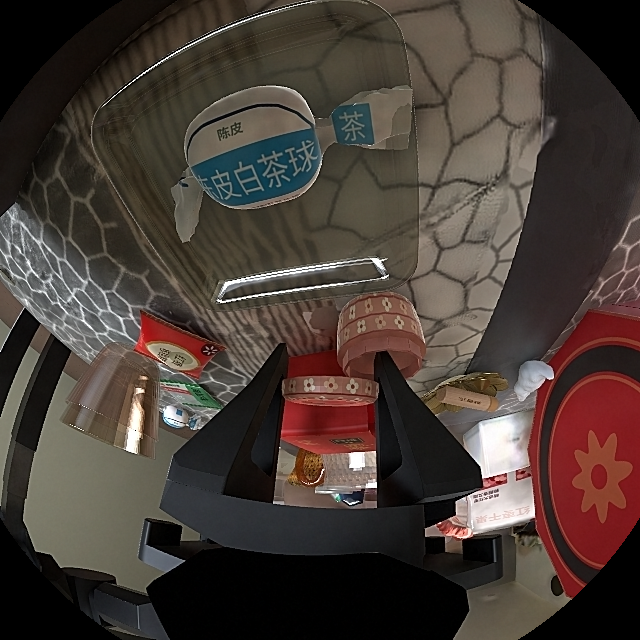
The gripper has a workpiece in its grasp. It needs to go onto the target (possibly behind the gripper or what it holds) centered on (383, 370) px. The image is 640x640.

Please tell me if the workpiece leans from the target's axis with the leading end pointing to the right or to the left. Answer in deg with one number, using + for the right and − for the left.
3

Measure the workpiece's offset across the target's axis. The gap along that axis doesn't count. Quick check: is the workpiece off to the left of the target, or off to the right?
It's off to the left.

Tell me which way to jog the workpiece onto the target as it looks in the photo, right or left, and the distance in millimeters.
Right, 25.7 millimeters

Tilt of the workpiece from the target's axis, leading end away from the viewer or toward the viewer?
toward

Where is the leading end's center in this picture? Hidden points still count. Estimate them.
x=330, y=384

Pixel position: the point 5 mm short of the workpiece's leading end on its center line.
x=329, y=395

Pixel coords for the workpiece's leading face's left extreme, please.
x=284, y=383

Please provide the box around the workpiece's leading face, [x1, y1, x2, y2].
[282, 375, 378, 391]

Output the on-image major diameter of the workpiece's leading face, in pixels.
96 px

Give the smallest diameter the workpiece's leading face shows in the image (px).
15 px

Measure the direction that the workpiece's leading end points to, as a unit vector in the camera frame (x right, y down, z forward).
[0.04, -0.92, 0.39]

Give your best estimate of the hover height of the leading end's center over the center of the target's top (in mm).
7.2 mm

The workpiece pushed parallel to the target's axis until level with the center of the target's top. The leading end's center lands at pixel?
x=330, y=371

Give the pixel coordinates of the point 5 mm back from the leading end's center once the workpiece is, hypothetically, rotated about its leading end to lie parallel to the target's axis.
x=330, y=394
